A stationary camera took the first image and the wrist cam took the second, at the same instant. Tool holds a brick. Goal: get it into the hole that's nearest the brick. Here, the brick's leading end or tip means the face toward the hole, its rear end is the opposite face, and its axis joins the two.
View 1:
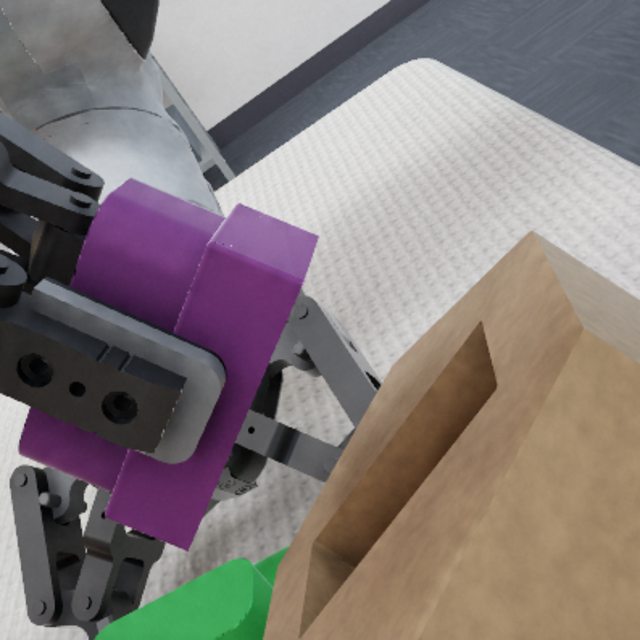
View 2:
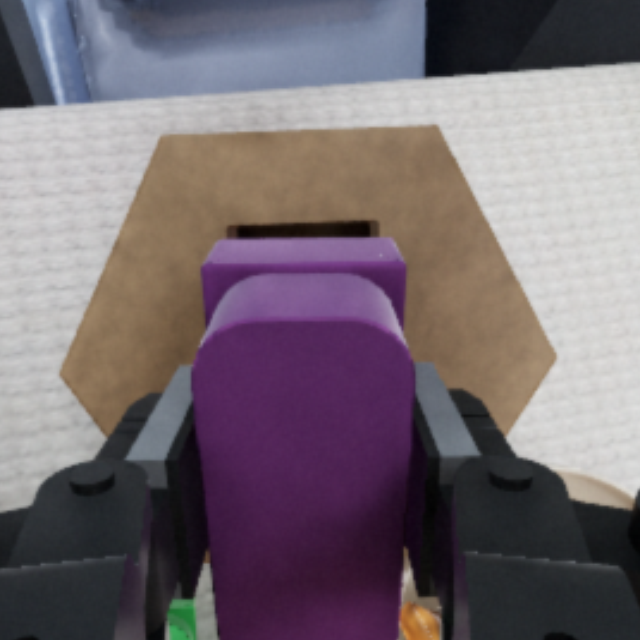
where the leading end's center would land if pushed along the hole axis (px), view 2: (307, 366)
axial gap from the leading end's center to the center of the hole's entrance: 33.5 mm
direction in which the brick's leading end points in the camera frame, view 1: [0.92, 0.39, 0.03]
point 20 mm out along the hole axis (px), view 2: (307, 386)
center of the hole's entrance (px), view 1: (392, 476)

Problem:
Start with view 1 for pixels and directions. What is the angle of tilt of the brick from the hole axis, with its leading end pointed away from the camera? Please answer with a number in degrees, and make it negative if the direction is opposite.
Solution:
-5

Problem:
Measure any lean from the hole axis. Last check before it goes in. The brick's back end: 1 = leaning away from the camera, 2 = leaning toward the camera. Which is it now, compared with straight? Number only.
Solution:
1
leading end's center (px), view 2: (307, 402)

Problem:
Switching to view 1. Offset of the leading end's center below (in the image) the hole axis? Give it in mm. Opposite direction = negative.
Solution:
0.0

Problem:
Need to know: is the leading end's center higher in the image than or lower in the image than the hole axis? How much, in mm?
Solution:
0.0 mm

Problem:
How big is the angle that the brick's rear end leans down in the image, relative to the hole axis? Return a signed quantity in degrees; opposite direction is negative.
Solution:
9

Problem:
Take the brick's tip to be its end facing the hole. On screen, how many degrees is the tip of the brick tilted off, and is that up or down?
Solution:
9°, up
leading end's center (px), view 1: (254, 392)
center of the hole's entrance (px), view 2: (307, 366)

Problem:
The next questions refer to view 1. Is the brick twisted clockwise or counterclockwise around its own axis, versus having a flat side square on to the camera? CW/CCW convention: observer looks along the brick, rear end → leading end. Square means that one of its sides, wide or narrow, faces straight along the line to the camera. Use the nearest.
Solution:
clockwise
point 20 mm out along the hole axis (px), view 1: (310, 426)
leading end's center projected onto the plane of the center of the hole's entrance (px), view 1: (392, 476)
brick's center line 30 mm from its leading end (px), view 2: (306, 488)
